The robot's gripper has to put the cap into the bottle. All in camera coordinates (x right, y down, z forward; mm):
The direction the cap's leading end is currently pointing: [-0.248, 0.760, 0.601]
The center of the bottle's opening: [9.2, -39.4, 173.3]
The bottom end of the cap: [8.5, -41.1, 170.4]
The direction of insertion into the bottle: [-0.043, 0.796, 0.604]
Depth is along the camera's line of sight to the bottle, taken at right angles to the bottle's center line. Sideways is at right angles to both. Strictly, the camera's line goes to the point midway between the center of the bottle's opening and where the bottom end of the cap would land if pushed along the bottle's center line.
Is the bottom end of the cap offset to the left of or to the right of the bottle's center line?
Left
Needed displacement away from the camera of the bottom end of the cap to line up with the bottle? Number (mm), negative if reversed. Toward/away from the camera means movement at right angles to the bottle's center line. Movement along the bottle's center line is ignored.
1.4
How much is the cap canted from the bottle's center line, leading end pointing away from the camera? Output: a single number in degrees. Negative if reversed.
0
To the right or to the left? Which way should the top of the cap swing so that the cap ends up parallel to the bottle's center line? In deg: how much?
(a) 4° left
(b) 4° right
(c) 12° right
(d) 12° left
d
